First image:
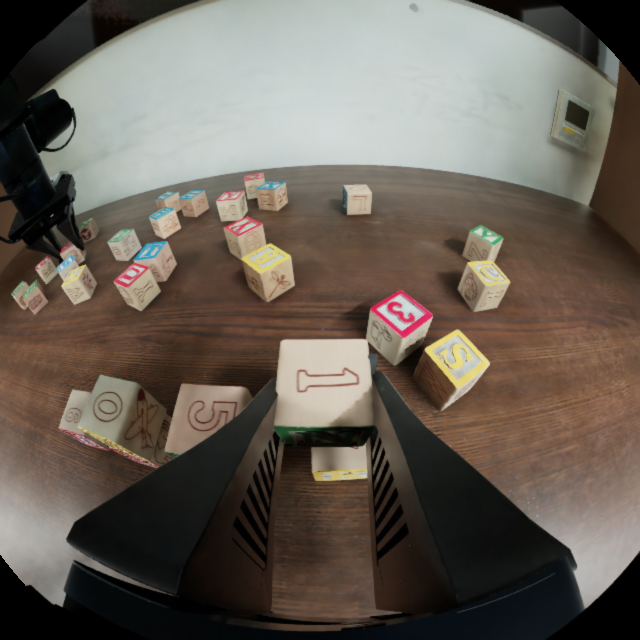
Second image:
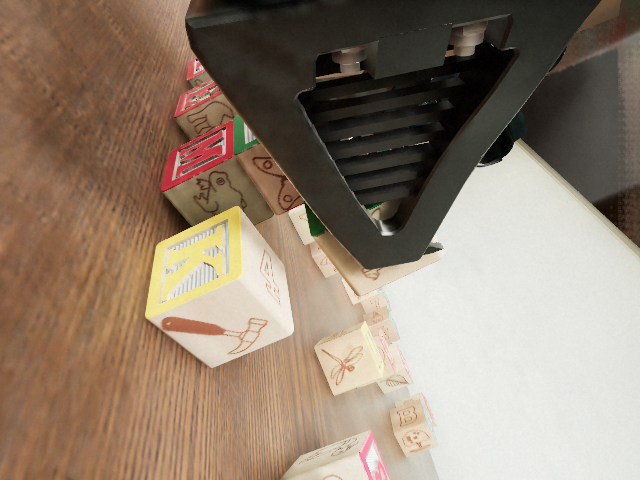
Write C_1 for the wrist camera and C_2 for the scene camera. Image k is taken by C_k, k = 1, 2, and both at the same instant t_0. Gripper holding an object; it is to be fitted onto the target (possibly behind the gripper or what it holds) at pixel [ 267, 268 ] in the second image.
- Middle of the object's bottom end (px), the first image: [324, 411]
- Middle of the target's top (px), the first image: [344, 438]
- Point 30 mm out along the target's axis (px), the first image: [348, 414]
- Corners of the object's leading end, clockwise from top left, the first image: [290, 377], [359, 376], [363, 446], [286, 446]
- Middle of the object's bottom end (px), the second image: [327, 238]
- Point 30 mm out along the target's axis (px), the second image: [359, 226]
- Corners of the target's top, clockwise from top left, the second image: [239, 203], [284, 263], [295, 334], [243, 274]
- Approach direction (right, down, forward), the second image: [-0.90, 0.40, 0.16]
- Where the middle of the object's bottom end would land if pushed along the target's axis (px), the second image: [274, 262]
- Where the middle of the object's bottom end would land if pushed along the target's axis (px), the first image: [325, 426]
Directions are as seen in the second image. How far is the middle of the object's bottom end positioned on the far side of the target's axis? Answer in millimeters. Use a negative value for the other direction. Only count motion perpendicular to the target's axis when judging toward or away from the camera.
10
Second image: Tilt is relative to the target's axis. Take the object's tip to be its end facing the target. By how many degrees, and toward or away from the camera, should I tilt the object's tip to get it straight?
3 degrees, toward the camera.
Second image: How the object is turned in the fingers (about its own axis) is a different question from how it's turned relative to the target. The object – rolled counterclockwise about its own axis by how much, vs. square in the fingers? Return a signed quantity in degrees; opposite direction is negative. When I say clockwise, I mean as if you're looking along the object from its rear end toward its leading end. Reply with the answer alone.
-1
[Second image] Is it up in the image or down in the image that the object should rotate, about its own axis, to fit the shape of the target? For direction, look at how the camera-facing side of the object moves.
Down
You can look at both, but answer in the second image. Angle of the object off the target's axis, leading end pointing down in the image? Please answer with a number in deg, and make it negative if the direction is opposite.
3
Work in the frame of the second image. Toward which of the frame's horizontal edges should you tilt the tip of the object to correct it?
Toward the top edge
